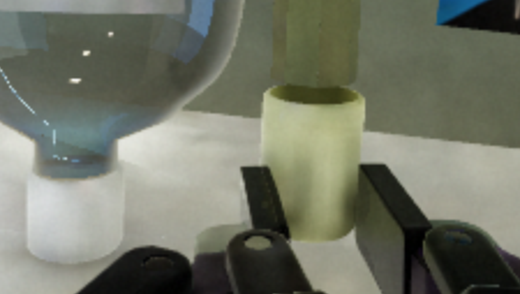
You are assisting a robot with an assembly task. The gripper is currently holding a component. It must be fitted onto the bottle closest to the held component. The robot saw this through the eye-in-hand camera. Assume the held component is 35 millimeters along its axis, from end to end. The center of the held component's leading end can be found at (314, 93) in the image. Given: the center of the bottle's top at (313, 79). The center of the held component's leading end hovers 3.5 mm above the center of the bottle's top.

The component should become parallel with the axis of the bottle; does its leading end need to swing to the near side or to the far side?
far side

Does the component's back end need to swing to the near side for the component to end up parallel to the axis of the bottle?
yes

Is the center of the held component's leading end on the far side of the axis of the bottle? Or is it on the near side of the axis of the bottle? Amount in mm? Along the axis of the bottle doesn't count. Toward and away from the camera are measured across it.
Can't tell exactly from this view: somewhere between 3.0 mm to the near side and 11.0 mm to the far side. A closer look or another angle would help.

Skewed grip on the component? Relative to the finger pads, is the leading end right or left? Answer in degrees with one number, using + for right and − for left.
2

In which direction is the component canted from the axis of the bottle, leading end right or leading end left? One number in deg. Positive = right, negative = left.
0

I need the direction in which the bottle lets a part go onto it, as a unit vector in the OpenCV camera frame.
[0.02, -0.99, -0.14]

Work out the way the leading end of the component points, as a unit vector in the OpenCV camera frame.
[0.01, -0.98, -0.18]

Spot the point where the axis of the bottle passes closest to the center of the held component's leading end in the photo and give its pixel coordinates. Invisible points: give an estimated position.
(312, 93)

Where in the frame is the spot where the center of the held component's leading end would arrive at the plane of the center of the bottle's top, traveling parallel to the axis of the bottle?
(314, 79)
